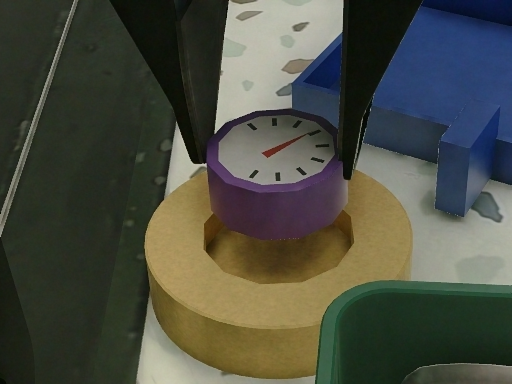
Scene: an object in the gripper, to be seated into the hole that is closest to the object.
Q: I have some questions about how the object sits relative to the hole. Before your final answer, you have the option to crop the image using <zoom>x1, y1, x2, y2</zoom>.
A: <zoom>100, 60, 410, 370</zoom>
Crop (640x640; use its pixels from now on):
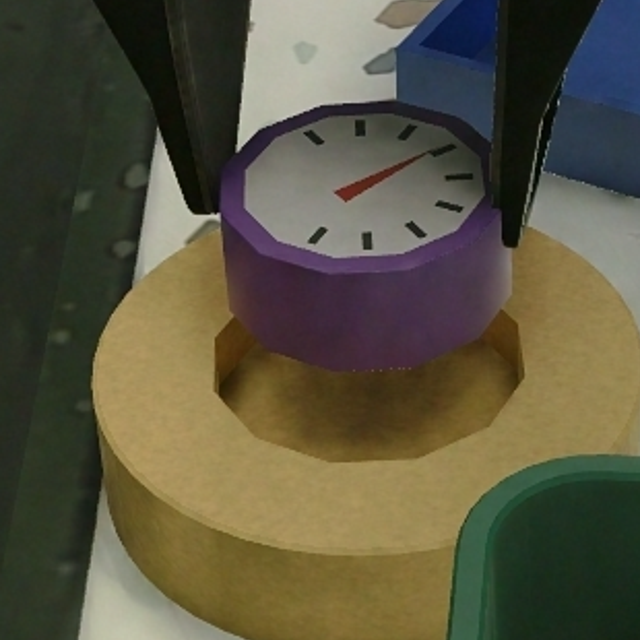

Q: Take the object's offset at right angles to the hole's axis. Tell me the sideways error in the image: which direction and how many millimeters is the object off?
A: Right, 0.7 mm

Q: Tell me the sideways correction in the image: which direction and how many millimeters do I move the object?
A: Left, 0.7 mm

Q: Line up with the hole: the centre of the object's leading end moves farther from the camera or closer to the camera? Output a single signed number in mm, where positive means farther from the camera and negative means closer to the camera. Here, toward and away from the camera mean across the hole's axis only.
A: -5.1

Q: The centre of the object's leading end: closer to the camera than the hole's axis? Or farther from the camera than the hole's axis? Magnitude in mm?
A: Farther, 5.1 mm
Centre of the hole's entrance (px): (367, 356)
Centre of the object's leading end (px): (368, 280)
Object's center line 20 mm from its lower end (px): (363, 182)
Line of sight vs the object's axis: 51°
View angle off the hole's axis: 50°
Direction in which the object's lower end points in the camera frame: [0.05, 0.78, 0.62]
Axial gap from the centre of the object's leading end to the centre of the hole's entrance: 12.2 mm
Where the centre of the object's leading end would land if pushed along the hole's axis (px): (371, 337)
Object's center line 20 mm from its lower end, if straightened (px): (364, 181)
